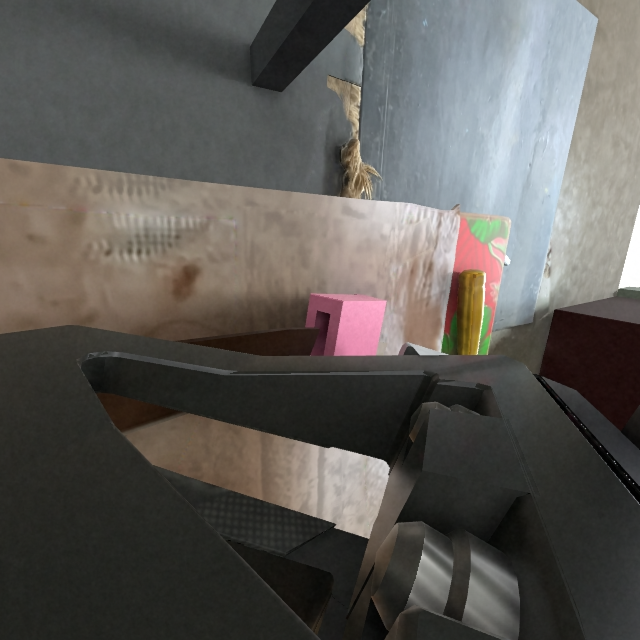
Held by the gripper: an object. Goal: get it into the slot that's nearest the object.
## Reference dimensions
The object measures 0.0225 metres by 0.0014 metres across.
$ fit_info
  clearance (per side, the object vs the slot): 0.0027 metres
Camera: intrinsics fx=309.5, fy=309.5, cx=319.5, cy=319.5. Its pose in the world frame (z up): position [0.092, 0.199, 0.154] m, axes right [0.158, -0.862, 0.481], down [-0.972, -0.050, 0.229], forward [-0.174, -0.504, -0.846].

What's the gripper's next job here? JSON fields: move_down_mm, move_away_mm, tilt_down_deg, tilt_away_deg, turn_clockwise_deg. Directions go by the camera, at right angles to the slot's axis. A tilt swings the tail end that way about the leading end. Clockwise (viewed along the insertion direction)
{"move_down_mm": -1.3, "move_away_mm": 1.1, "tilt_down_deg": -1, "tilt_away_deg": 1, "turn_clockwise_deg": -13}

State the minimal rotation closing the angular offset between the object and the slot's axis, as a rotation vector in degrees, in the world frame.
[-1, 0, 0]

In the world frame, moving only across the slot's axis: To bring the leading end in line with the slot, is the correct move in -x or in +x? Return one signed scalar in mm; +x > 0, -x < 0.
0.7

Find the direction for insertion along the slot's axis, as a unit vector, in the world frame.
[0.00, -0.90, -0.43]

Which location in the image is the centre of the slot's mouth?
(318, 344)

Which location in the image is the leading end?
(310, 349)

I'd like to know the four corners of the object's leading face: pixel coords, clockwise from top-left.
(317, 327), (320, 328), (304, 371), (301, 369)

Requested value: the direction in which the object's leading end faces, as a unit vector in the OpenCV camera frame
[0.55, -0.06, 0.83]

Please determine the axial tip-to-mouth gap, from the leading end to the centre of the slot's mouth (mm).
7.3 mm

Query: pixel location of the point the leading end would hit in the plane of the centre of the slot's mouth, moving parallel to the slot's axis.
(321, 347)

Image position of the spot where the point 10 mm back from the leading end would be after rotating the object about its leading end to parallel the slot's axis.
(294, 353)

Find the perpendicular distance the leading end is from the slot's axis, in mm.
1.7 mm
